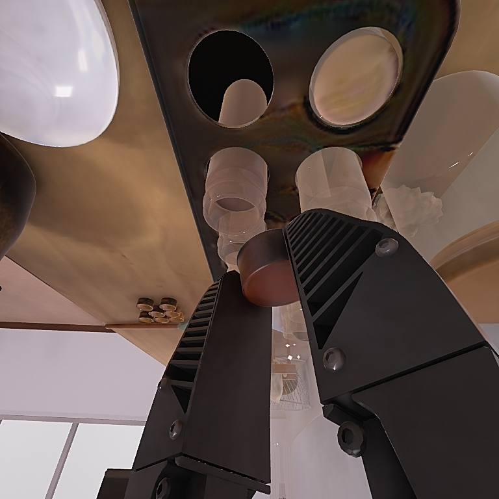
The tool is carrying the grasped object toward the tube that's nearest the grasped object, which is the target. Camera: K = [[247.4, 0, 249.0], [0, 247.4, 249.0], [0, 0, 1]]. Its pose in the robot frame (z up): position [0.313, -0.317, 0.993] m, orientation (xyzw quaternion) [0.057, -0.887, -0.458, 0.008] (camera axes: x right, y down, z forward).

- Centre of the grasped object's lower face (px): (274,256)
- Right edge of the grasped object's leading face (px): (311,252)
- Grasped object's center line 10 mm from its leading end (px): (279,275)
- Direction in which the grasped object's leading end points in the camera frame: [-0.15, -0.72, 0.68]
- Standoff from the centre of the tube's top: 15.4 mm
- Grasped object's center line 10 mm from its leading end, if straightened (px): (274,277)
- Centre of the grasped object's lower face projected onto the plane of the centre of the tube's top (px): (273,227)

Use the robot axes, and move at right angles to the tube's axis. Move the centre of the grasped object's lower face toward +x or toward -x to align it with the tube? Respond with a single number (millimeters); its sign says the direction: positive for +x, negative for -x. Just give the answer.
17.9

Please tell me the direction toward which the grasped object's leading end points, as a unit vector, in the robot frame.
[0.17, 0.15, -0.97]

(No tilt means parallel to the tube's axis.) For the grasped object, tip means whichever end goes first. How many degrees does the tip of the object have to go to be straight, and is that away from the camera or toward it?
8°, toward the camera

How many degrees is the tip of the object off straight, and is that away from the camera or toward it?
8°, away from the camera

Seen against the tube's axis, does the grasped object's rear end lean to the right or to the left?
Right

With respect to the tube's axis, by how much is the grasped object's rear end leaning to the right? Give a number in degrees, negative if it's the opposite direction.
10

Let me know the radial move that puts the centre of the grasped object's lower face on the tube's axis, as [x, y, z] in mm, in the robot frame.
[17.9, -3.7, 0.0]

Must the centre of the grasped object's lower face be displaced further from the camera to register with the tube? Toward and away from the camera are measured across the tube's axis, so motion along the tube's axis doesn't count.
No

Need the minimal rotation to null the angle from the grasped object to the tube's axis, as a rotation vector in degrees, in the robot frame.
[-9, 10, 0]

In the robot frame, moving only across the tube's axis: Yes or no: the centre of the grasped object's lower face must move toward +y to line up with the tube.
No
